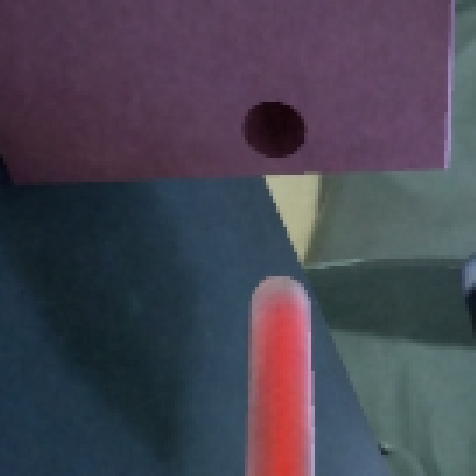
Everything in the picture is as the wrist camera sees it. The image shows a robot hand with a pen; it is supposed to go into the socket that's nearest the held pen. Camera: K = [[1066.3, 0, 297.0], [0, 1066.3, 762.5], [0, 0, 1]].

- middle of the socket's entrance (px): (274, 130)
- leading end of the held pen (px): (280, 291)
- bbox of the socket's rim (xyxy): [242, 101, 306, 157]
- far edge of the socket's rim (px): (272, 157)
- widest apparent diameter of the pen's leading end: 56 px
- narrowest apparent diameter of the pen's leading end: 41 px
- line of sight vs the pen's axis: 47.4 degrees
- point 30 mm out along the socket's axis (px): (258, 297)
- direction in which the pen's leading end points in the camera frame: [0.00, -0.95, 0.32]
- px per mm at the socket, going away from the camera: 6.0
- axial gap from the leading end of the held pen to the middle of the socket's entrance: 31.0 mm
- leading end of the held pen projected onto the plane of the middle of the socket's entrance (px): (296, 116)
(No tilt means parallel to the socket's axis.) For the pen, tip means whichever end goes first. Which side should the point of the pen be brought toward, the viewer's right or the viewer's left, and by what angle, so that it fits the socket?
The viewer's right, 4.0°
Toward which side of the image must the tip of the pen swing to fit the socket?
Right
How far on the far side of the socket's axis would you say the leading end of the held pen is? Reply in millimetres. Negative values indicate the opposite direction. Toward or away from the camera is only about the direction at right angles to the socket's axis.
-2.8
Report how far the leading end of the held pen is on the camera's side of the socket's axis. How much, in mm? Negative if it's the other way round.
2.8
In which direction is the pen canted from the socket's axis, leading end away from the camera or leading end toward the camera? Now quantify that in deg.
away, 1.0 degrees
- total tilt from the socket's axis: 4.1 degrees
